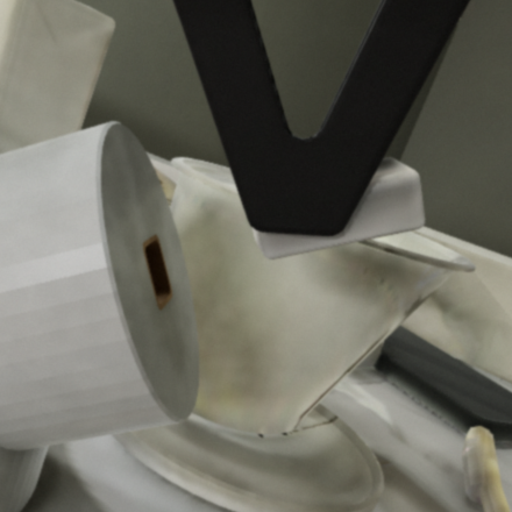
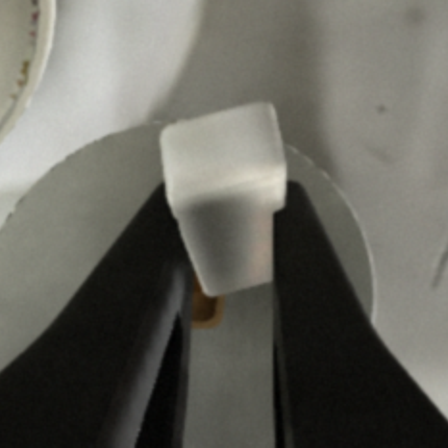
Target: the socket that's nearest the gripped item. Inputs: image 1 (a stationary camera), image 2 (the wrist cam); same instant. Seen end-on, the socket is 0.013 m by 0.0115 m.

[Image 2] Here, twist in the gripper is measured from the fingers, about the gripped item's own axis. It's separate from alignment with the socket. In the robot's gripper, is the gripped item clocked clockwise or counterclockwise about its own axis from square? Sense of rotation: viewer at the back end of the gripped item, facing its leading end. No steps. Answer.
Counterclockwise

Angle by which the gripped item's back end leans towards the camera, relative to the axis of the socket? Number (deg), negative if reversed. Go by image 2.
0

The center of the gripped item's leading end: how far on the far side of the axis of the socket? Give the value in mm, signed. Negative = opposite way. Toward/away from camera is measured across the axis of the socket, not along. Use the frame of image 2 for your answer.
-7.8

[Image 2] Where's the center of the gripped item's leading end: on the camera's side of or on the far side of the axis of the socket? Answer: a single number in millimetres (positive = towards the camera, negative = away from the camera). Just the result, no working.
7.8

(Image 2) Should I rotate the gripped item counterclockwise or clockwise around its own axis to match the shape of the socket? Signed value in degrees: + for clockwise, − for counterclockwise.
13

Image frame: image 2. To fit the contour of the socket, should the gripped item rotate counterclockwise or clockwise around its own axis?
Clockwise
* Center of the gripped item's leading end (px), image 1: [250, 227]
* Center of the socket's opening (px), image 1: [158, 270]
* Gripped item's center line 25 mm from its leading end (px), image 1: [400, 191]
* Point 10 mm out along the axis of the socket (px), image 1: [207, 259]
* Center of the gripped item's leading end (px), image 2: [235, 259]
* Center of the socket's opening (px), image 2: [174, 284]
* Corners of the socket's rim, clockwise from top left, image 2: [135, 247], [221, 250], [215, 323], [126, 320]
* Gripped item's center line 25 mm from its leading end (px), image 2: [218, 155]
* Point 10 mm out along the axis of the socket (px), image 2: [166, 255]
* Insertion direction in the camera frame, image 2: [0.05, 0.57, 0.82]
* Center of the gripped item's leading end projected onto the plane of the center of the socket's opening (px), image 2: [243, 319]
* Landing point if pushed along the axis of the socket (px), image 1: [139, 253]
